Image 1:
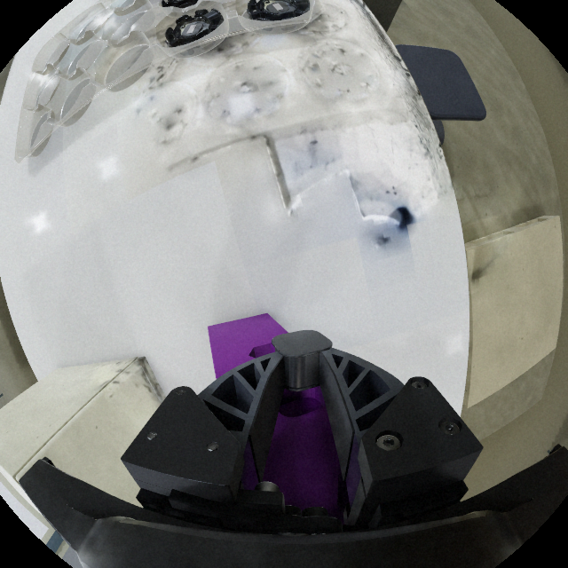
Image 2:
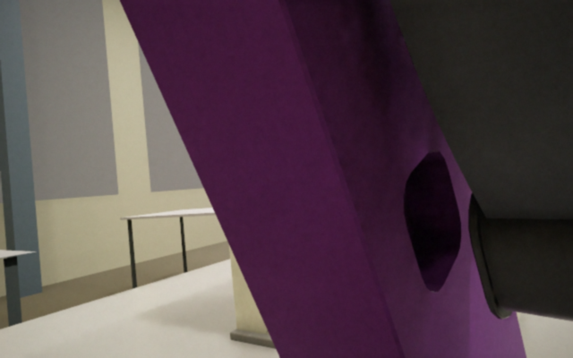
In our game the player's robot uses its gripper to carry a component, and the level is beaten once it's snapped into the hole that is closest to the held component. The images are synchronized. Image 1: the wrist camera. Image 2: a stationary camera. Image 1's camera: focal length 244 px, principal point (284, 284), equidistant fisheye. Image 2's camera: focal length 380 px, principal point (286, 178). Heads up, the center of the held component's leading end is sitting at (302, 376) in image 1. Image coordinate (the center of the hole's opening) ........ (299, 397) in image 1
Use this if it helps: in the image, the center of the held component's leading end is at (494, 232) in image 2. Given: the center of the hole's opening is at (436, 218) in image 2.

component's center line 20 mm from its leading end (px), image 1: (301, 342)
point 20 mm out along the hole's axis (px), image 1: (295, 367)
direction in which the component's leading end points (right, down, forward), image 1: [0.06, 0.98, 0.19]
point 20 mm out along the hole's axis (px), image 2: (543, 216)
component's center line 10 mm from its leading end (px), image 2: (556, 235)
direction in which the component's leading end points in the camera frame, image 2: [-0.69, 0.06, 0.72]
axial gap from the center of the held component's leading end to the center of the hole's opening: 12.2 mm
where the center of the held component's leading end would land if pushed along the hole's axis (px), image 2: (432, 232)
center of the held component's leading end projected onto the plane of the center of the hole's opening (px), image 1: (304, 394)

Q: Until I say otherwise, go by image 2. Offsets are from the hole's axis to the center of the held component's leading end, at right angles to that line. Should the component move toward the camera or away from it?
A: away

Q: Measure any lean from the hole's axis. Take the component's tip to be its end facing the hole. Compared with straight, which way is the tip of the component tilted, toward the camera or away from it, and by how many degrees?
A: Away from the camera, 4.0°

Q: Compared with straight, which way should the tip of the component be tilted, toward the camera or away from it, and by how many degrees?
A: Toward the camera, 4.0°

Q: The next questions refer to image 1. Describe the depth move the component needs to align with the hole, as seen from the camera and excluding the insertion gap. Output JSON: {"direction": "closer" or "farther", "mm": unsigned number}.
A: {"direction": "closer", "mm": 2.5}

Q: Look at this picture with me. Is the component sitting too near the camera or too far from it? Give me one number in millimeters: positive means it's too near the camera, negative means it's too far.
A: -2.5 mm
